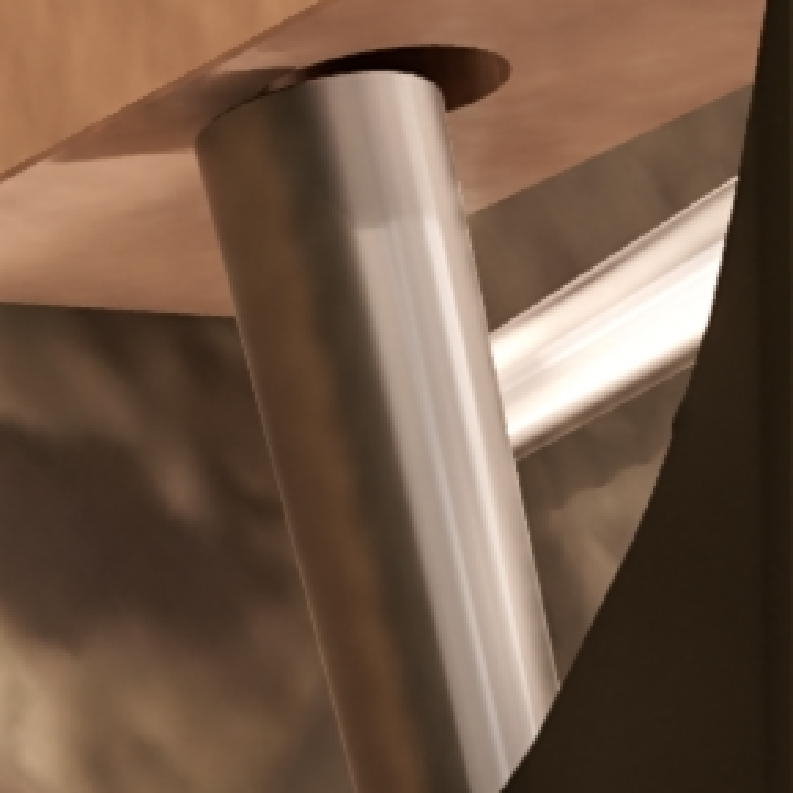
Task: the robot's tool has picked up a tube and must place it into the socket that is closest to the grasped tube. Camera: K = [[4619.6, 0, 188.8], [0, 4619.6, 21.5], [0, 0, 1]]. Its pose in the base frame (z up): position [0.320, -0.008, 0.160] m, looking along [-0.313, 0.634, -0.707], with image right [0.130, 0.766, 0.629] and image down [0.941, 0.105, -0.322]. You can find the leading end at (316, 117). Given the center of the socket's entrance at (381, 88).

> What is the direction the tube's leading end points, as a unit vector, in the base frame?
[-1.00, -0.04, -0.06]
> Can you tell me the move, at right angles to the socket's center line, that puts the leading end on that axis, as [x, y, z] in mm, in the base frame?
[0.0, 3.8, 4.1]
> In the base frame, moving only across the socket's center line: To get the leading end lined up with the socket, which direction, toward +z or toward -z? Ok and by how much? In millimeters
4.1 mm +z
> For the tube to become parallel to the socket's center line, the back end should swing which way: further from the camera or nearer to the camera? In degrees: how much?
1° further
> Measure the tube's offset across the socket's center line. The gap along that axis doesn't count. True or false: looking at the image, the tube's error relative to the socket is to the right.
False
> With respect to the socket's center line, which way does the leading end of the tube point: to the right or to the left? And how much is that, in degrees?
4° left
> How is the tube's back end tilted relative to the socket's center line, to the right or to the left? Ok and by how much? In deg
4° right
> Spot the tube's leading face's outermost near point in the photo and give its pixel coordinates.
(309, 78)
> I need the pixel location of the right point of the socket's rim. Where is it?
(512, 69)
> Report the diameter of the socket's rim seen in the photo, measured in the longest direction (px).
261
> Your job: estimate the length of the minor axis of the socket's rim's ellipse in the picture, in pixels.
77
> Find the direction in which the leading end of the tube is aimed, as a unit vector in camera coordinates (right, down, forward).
[-0.20, -0.92, 0.33]
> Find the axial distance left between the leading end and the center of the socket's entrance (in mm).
1.5
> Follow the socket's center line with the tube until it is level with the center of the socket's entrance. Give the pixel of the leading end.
(314, 99)
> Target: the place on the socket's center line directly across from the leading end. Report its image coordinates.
(384, 106)
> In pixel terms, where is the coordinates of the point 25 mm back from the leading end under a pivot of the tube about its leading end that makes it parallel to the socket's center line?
(359, 412)
